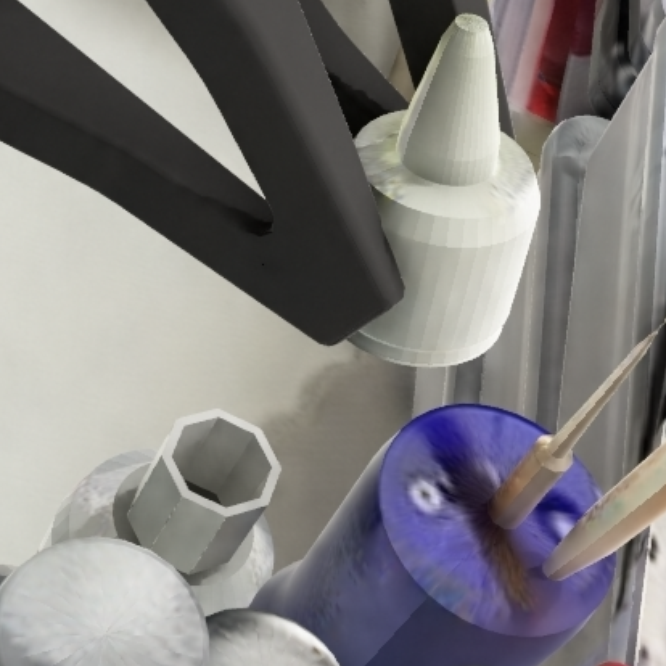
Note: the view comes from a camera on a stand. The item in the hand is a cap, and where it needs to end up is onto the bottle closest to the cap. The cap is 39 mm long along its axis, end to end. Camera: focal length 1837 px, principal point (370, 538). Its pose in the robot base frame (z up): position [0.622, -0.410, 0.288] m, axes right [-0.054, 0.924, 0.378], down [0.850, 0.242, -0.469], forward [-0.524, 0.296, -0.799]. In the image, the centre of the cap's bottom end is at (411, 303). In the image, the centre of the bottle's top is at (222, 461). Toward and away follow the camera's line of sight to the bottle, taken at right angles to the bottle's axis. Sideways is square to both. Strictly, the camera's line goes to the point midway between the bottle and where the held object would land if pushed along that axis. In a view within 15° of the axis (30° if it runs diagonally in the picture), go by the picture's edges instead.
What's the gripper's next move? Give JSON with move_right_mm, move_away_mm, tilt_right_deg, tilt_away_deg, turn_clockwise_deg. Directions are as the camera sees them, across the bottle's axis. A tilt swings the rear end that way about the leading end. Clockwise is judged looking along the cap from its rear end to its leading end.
{"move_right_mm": -9.3, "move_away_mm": 4.8, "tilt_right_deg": 16, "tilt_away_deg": -4, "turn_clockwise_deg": 0}
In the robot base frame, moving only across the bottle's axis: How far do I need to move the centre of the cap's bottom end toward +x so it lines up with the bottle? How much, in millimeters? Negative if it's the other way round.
-8.0
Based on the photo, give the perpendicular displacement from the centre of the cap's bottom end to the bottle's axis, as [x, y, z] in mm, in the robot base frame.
[-8.0, -6.8, 0.0]
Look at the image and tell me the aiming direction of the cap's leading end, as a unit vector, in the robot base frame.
[0.17, 0.22, -0.96]
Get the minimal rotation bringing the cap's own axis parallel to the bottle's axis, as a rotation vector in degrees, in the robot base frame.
[-13, 10, 0]
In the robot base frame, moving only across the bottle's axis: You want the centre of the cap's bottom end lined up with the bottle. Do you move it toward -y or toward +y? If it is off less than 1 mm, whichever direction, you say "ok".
-y
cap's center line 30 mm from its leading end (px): (462, 96)
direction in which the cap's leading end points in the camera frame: [-0.17, 0.65, 0.74]
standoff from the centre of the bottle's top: 54.5 mm
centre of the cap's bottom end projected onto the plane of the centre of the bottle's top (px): (261, 519)
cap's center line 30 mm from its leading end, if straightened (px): (522, 143)
